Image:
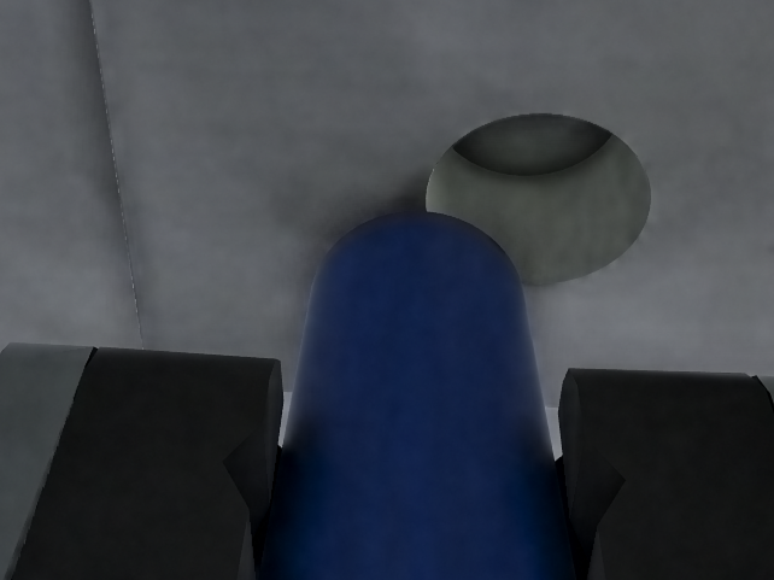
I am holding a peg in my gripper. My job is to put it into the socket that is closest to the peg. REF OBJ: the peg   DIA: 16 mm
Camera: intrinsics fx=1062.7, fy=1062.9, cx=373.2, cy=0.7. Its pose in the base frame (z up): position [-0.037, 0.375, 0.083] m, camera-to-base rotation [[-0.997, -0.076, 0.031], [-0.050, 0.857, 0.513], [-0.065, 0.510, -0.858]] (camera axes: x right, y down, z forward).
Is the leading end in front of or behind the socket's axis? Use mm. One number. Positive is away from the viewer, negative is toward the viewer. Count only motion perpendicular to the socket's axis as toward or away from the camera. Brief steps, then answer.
Leading end at (416, 305), socket at (537, 204)
Gap along the axis ≈ 5.7 mm
Pushed straight in, it lands at (419, 250)
Its miss has a component of 45.9 px away from the viewer
Scale that way ≈ 9.67 px/mm
Offset = 45.9 / 9.67 = 4.7 mm
Final answer: 4.7
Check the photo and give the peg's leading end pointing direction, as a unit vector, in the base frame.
[0.01, 0.26, -0.96]
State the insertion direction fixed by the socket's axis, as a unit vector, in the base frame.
[0.00, 0.00, -1.00]
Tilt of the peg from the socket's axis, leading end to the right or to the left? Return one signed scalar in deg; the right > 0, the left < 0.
-2
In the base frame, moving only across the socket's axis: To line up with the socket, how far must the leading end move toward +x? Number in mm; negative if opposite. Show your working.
Move to the right ≈ 9.3 mm, along [-0.99, -0.12, 0.00]
Move away from the viewer ≈ -4.8 mm, along [-0.12, 0.99, 0.00]
x: 9.3 × -0.99 + -4.8 × -0.12 = -8.6 mm
Final answer: -8.6
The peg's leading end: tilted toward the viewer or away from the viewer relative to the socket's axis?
Away
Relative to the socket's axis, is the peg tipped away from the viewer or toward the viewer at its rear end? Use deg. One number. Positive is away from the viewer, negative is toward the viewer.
-15
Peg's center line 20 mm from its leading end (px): (416, 496)
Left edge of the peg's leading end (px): (310, 307)
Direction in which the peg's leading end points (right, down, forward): [0.04, -0.27, 0.96]
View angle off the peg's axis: 31 deg
